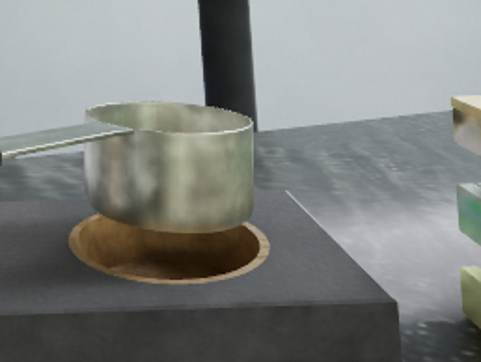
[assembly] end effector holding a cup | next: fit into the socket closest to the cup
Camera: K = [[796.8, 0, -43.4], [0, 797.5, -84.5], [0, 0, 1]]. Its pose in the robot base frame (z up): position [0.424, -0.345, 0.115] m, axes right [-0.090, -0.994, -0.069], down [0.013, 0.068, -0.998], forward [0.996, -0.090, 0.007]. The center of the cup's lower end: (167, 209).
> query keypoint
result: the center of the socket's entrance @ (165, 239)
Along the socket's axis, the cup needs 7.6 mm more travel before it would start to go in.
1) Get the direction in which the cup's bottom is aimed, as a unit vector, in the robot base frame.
[-0.04, 0.09, -1.00]
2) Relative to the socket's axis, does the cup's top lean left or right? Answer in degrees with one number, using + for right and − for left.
4
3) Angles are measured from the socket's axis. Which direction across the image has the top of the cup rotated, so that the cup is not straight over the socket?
Right
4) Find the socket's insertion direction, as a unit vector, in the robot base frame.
[0.00, 0.00, -1.00]
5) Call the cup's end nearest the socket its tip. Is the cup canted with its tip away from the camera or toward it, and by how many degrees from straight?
Tip toward the camera, 4°
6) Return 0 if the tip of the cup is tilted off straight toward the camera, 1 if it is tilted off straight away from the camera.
0
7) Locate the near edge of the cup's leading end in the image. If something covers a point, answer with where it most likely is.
(169, 235)
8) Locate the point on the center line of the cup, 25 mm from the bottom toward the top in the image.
(166, 111)
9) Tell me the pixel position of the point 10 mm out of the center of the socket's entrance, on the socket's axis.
(163, 200)
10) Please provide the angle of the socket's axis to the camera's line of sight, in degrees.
68°
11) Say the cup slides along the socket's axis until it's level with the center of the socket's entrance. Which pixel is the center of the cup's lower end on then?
(169, 238)
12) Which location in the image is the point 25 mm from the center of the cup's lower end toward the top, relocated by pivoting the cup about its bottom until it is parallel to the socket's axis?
(160, 112)
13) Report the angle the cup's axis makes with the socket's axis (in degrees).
5°
